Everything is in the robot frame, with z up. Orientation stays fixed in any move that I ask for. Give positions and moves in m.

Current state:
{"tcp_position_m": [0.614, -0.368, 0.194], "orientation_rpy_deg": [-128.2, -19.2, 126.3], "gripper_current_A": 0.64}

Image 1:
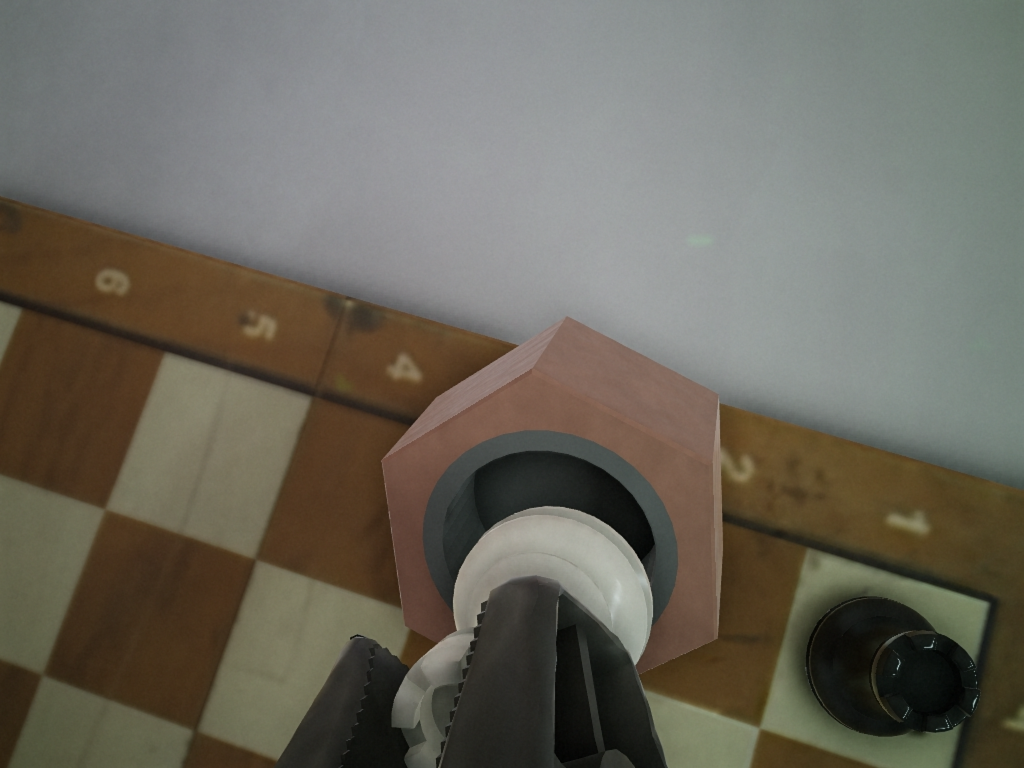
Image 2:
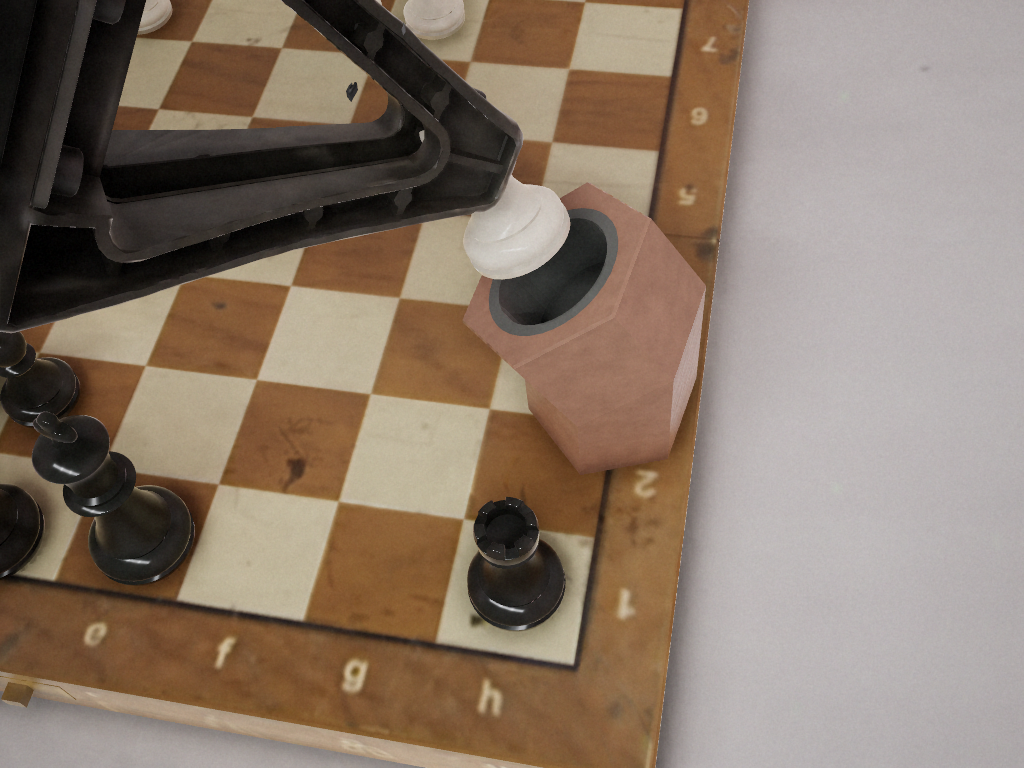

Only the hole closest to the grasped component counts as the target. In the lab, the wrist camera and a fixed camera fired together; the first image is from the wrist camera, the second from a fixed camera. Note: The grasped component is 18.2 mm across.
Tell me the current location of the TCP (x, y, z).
[0.614, -0.368, 0.194]
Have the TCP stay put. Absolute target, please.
[0.614, -0.368, 0.194]
